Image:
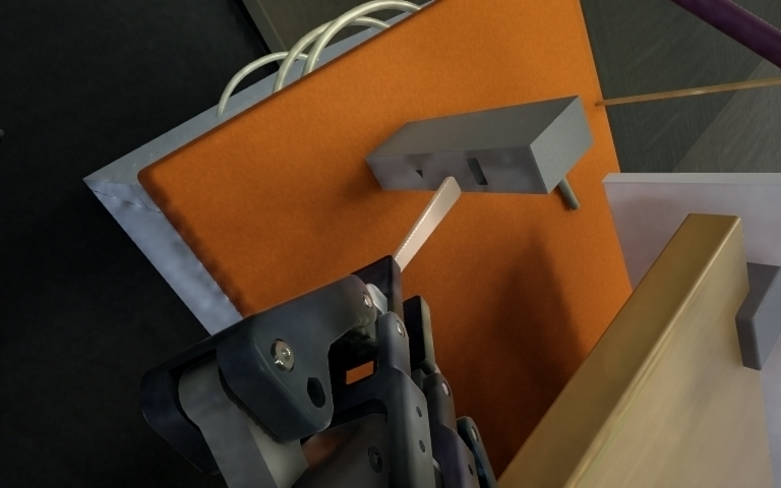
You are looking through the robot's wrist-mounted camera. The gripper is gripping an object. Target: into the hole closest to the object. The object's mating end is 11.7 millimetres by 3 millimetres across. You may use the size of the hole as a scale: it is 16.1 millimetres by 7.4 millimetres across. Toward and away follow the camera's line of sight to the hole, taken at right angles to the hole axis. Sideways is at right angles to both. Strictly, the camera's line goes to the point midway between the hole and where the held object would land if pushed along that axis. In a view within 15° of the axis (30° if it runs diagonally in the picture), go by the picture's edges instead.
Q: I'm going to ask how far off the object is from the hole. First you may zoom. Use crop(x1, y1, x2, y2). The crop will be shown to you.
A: crop(370, 120, 490, 240)
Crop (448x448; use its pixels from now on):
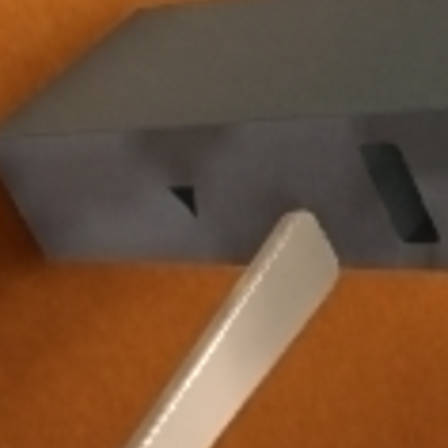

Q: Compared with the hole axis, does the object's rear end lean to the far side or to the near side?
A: near side

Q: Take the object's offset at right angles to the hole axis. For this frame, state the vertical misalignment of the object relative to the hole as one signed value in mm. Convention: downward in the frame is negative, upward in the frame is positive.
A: +3.3 mm

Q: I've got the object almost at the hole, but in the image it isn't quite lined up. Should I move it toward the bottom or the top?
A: bottom

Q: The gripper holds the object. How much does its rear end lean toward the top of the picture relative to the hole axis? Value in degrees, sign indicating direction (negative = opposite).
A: -7

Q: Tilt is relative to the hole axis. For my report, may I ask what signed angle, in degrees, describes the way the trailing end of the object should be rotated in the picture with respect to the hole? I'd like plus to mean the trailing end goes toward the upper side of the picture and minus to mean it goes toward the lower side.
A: +7°

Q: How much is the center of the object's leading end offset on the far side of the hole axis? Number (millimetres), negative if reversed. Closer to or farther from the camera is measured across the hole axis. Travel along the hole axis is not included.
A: 3.1

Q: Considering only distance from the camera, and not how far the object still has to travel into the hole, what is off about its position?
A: It is too far from the camera

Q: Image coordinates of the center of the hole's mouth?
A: (399, 193)

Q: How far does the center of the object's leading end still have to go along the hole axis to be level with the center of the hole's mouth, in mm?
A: 11.8 mm

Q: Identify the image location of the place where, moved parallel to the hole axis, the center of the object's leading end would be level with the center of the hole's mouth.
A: (372, 186)
